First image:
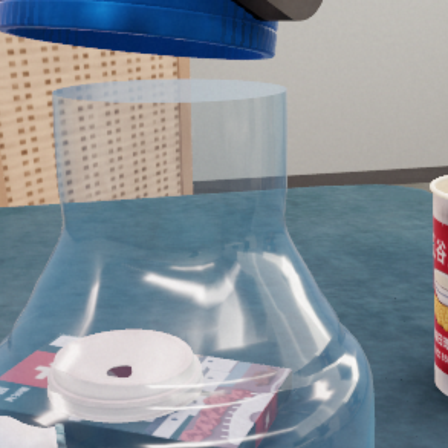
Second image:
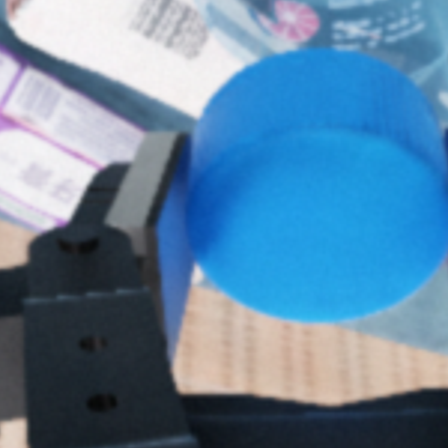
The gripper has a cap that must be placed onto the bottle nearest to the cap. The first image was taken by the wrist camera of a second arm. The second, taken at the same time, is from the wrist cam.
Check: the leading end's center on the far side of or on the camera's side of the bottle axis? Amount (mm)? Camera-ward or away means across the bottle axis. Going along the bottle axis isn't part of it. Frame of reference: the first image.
far side, 6 mm

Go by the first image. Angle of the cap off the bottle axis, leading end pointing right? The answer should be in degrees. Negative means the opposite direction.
-6

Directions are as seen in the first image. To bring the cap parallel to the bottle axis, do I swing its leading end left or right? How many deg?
right, 6°

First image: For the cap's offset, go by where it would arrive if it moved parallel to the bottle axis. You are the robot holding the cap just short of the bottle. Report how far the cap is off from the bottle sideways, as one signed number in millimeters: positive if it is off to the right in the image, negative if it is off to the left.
-4 mm

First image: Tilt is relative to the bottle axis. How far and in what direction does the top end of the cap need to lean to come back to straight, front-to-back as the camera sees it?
7° toward the camera

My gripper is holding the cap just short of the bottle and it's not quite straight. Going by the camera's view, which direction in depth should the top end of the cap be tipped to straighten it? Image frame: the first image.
Toward the camera
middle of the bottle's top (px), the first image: [170, 88]
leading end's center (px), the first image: [137, 45]
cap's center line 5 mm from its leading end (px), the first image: [139, 9]
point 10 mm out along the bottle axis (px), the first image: [167, 13]
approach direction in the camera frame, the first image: [0.02, 0.92, 0.39]
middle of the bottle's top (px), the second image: [360, 127]
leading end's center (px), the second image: [318, 152]
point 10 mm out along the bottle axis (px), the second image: [364, 171]
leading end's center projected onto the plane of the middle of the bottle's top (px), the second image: [316, 128]
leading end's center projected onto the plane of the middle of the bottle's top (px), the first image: [139, 84]
